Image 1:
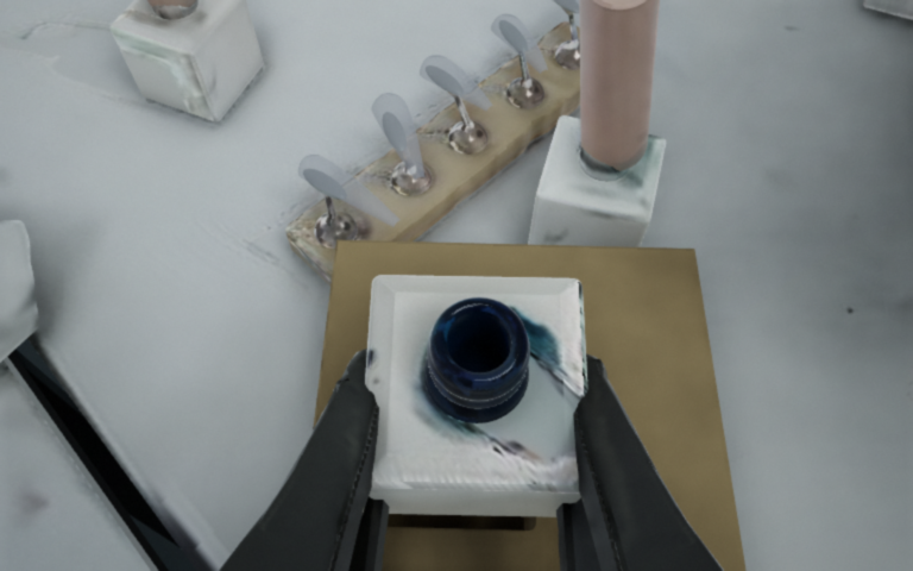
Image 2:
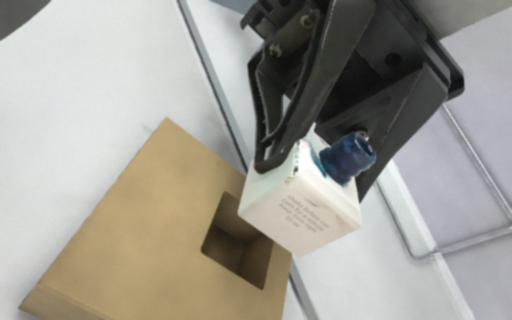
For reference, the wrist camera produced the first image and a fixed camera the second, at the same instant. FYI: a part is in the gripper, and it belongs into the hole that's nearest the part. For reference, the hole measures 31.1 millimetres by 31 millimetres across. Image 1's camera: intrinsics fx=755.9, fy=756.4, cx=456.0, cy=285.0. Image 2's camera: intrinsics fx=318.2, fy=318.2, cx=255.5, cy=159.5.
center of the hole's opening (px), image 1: (453, 446)
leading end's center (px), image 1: (472, 423)
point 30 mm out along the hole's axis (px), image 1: (454, 385)
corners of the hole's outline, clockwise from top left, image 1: (378, 369), (531, 373), (536, 530), (365, 526)
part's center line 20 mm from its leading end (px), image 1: (475, 390)
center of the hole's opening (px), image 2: (242, 238)
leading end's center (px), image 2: (273, 208)
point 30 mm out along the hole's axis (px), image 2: (293, 210)
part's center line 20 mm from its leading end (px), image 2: (313, 181)
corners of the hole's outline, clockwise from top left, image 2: (224, 189), (276, 227), (263, 291), (199, 251)
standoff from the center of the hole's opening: 22 mm
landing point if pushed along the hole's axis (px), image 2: (238, 227)
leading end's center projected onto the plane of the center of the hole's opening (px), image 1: (469, 462)
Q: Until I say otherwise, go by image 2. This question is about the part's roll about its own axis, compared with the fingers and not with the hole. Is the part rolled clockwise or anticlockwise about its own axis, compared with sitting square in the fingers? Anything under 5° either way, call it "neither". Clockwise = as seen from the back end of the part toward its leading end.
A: neither
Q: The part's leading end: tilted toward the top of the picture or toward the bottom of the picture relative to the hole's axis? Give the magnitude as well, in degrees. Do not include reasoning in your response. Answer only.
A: 3.4° down
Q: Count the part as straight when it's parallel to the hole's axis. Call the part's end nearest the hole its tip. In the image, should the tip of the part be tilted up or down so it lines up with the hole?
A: up
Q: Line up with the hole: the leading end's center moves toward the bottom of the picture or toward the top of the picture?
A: down
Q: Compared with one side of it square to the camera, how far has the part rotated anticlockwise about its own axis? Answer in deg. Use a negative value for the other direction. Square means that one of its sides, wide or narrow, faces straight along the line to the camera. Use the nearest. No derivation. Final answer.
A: +32.2
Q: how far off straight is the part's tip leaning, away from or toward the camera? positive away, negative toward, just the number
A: -5.3°
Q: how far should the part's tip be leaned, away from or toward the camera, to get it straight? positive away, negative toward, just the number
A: +5.3°
